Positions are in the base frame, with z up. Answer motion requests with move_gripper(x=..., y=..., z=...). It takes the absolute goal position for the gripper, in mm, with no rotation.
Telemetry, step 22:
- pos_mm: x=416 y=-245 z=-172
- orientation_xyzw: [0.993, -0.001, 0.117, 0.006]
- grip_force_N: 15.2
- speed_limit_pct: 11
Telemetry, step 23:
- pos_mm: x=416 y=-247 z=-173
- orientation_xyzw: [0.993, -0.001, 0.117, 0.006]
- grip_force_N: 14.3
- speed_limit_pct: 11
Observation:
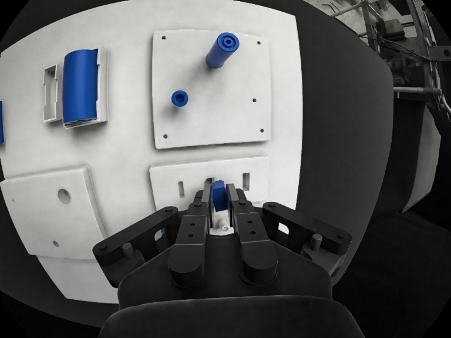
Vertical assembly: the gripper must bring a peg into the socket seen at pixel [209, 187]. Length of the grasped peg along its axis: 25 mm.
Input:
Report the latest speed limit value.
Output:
11%
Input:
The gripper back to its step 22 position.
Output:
move_gripper(x=416, y=-245, z=-172)
